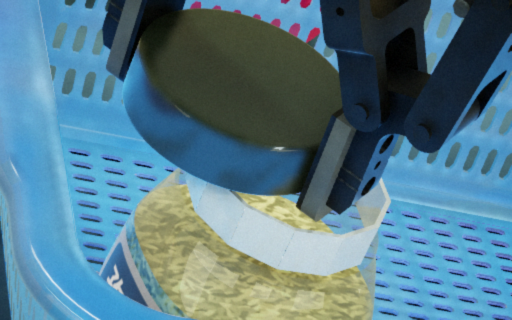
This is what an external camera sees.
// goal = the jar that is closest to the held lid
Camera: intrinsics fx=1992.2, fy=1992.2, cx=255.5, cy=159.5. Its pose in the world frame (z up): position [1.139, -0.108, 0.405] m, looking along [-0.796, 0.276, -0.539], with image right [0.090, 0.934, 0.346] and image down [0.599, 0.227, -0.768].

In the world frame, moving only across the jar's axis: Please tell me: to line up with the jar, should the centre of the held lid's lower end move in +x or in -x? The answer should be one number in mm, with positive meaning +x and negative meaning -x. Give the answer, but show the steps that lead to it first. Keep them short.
Move right ≈ 23.3 mm, along [0.33, 0.94, 0.00]
Move away from the camera ≈ -1.3 mm, along [-0.94, 0.33, 0.00]
x: 23.3 × 0.33 + -1.3 × -0.94 = 8.9 mm
Answer: 8.9
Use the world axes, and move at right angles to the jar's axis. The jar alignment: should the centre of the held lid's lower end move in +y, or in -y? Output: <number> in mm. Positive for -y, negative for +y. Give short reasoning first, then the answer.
Move right ≈ 23.3 mm, along [0.33, 0.94, 0.00]
Move away from the camera ≈ -1.3 mm, along [-0.94, 0.33, 0.00]
y: 23.3 × 0.94 + -1.3 × 0.33 = 21.5 mm
Answer: -21.5
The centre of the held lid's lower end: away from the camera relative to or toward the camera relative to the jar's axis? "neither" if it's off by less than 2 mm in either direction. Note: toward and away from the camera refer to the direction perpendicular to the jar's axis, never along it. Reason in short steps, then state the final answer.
Bottom at (228, 123), jar at (297, 170)
Gap along the axis ≈ 4.3 mm
Pushed straight on, it lands at (223, 135)
Its miss has a component of 2.4 px away from the camera
Scale that way ≈ 1.87 px/mm
Offset = 2.4 / 1.87 = 1.3 mm
Answer: neither
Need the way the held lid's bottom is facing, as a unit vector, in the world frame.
[-0.02, 0.01, -1.00]
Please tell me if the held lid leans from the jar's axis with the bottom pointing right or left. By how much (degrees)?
0°
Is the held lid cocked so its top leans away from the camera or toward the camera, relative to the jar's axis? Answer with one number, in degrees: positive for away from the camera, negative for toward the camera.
-1
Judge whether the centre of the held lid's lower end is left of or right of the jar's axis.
left
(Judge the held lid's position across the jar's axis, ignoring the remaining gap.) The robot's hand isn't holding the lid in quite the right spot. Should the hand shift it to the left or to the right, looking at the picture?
It should shift it to the right.
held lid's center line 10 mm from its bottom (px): (240, 96)
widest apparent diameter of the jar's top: 198 px
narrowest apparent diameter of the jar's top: 106 px
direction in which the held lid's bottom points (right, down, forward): [-0.34, 0.76, 0.55]
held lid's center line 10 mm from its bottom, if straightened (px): (240, 96)
